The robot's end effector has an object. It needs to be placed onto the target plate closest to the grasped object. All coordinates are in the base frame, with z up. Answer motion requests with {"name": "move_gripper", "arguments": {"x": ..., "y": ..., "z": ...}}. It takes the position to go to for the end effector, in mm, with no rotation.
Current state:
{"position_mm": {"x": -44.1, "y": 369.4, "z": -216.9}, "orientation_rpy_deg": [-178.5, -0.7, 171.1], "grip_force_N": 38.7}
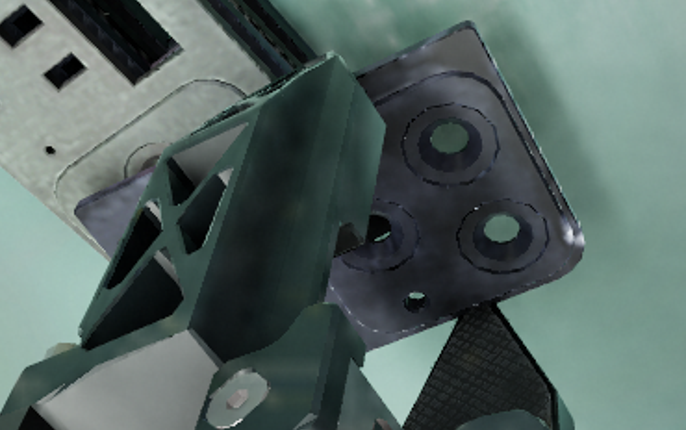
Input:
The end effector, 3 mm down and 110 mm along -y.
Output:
{"name": "move_gripper", "arguments": {"x": -44.1, "y": 259.4, "z": -219.9}}
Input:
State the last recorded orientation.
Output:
[-178.5, -0.7, 171.1]
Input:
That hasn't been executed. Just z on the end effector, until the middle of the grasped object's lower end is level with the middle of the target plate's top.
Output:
{"name": "move_gripper", "arguments": {"x": -44.1, "y": 369.4, "z": -221.2}}
